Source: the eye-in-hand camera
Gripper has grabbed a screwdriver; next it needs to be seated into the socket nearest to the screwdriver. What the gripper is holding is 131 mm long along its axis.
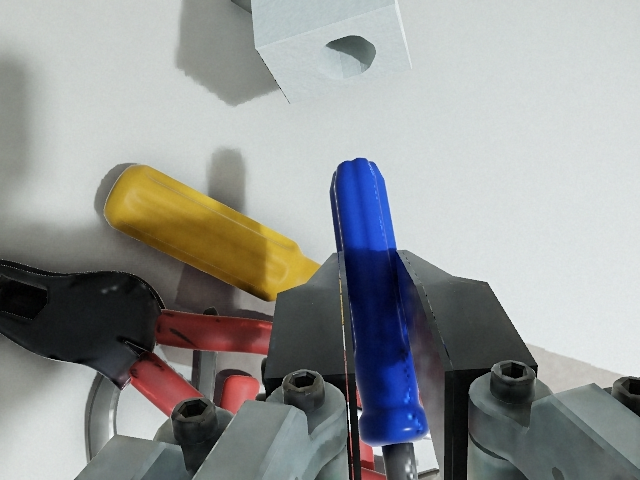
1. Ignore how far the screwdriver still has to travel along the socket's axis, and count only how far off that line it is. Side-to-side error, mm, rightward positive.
-2.4 mm
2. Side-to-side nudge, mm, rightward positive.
2.4 mm
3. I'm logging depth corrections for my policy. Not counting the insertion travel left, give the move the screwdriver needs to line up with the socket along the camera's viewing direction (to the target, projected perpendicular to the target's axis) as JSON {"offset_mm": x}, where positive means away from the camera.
{"offset_mm": 2.1}
